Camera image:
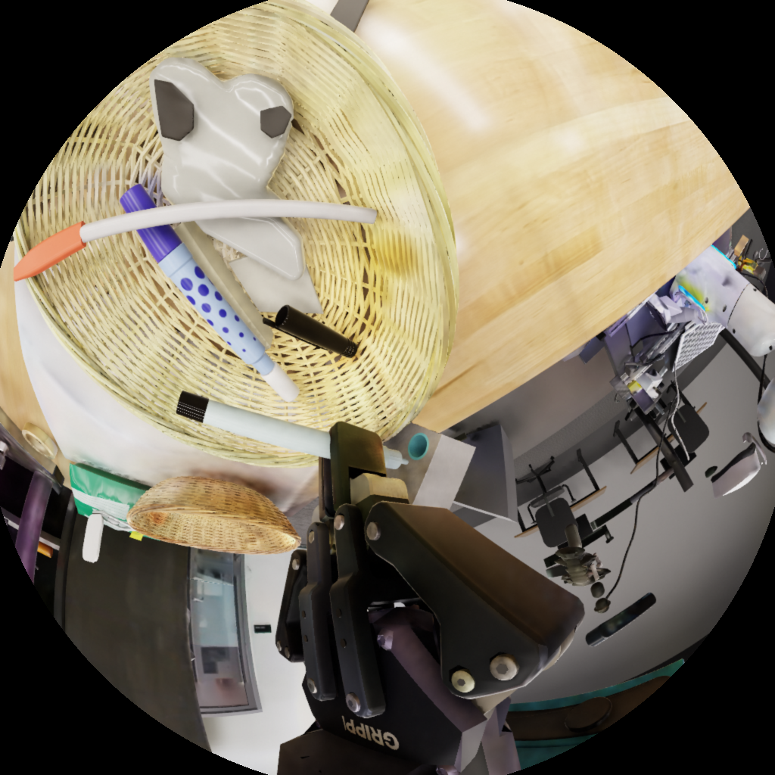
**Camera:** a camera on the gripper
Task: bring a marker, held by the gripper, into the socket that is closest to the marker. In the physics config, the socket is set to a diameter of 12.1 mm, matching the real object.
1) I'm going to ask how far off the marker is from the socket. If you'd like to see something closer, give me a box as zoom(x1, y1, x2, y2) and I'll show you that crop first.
zoom(360, 410, 460, 510)
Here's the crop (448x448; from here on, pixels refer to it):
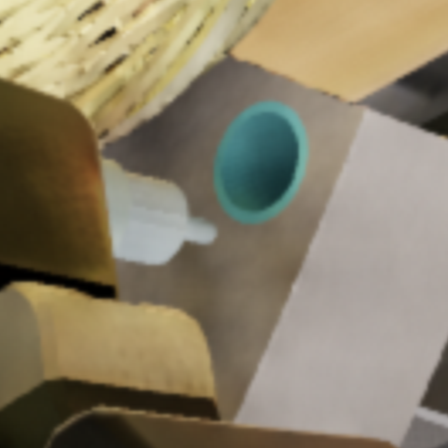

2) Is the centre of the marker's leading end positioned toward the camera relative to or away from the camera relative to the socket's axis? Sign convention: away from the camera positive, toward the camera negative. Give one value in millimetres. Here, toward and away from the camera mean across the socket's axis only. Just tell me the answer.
-1

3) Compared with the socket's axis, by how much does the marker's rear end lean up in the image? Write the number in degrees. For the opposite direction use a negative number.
-3

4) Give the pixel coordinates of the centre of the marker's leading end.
(213, 233)

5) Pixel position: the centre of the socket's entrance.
(259, 161)

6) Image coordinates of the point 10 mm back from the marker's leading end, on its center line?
(146, 220)

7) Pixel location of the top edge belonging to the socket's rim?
(273, 112)

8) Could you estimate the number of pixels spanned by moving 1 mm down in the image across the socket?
8.5

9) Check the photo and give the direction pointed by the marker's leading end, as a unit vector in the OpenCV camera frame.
[0.78, 0.31, 0.55]

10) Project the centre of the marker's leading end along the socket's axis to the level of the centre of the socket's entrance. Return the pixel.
(239, 239)

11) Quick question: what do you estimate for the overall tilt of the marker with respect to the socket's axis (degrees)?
4
